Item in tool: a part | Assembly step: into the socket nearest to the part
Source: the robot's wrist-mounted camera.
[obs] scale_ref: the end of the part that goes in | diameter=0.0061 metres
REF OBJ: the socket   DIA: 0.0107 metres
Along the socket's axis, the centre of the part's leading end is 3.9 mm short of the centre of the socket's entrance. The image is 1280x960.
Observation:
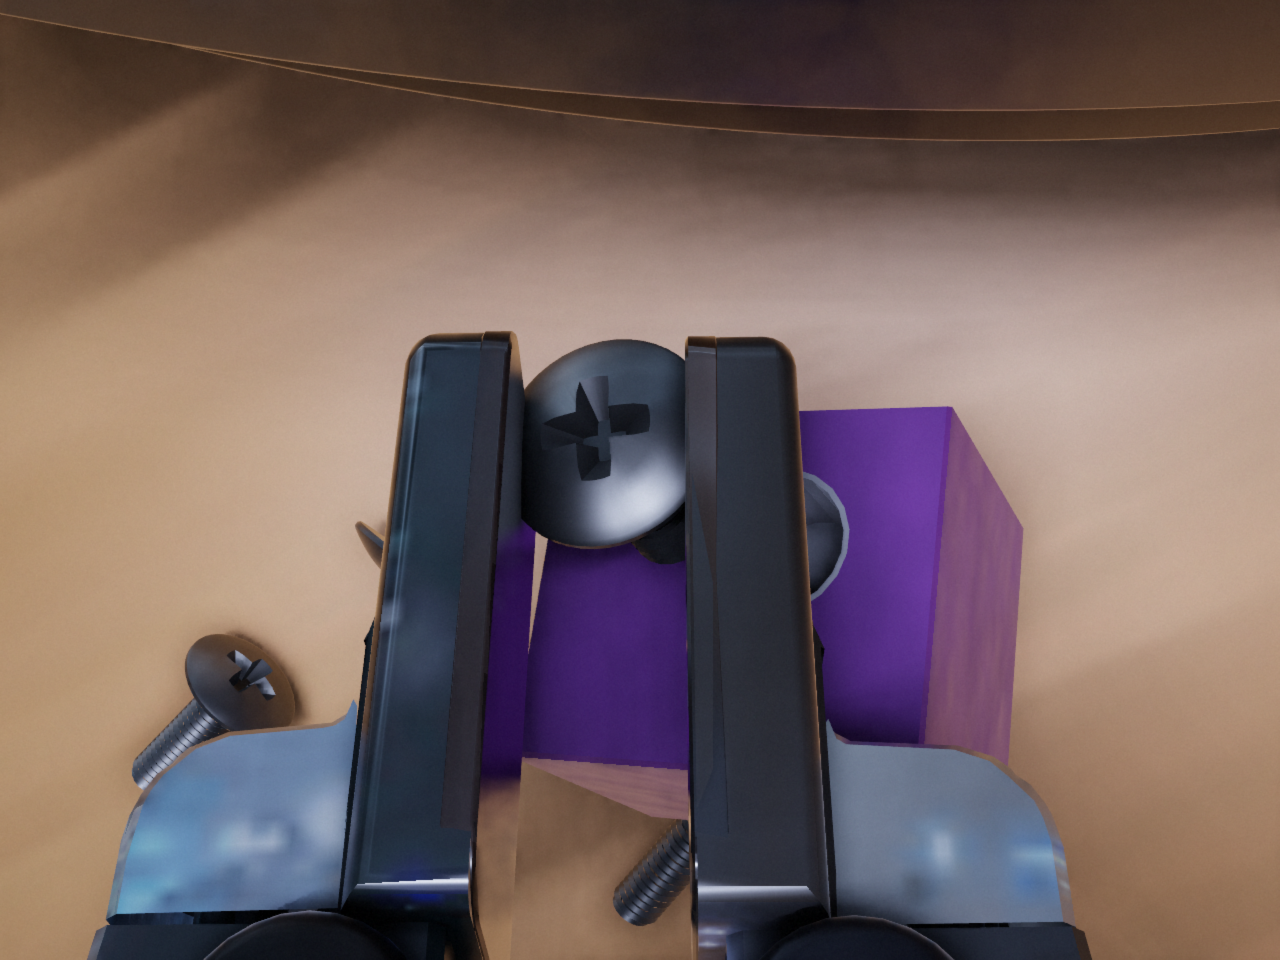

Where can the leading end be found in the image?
[675, 531]
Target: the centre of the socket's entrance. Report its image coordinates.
[774, 540]
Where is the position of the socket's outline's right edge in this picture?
[843, 530]
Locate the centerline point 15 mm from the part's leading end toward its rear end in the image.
[610, 447]
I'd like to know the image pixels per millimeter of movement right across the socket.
12.7
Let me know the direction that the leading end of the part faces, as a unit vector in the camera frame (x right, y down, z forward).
[0.31, 0.40, 0.86]
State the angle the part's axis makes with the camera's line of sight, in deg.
28°
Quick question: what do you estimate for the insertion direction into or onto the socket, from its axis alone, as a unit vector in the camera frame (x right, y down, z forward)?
[0.40, 0.36, 0.84]
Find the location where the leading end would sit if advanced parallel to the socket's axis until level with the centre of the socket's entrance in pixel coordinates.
[695, 548]
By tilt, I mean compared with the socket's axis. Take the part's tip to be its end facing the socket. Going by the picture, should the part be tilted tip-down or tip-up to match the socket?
tip-up
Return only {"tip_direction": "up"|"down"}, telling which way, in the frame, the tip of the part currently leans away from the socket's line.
{"tip_direction": "down"}
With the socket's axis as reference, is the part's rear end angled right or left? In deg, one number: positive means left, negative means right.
-6
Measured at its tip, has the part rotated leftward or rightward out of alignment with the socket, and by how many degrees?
Leftward, 6°
